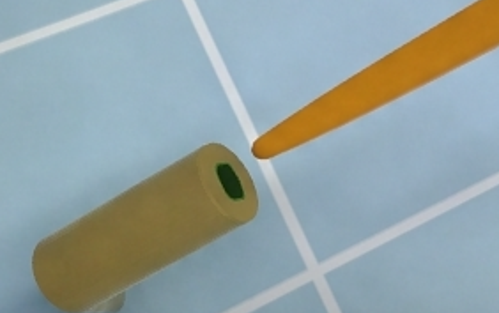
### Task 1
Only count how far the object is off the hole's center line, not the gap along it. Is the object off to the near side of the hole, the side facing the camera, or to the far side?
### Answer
far
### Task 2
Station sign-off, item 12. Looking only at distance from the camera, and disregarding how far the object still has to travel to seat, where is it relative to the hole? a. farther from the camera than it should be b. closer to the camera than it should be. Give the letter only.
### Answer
a
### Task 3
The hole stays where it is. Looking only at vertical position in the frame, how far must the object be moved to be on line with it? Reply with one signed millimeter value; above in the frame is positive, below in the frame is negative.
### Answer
-2.3 mm
